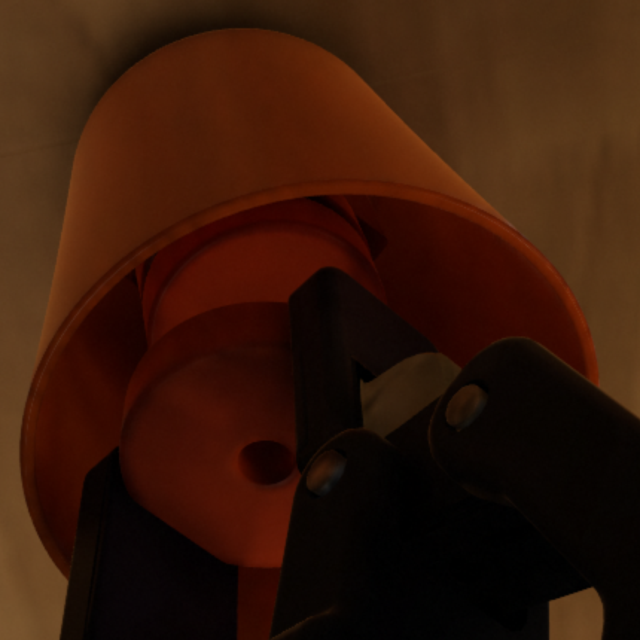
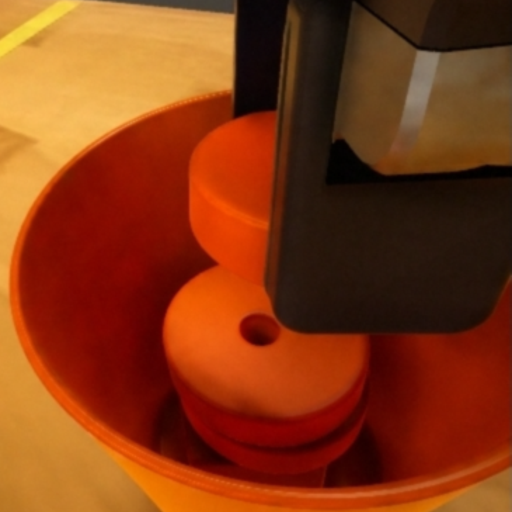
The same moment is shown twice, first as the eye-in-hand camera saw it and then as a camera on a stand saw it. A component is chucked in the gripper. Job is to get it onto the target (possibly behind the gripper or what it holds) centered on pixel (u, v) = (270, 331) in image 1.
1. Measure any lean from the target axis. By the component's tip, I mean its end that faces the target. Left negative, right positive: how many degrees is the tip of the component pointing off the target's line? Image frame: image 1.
10°
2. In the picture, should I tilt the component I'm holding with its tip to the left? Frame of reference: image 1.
Yes
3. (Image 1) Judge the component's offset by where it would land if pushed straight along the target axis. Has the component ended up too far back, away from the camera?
No
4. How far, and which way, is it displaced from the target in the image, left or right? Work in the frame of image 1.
3.7 mm left
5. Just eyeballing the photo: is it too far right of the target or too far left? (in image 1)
It's too far left.
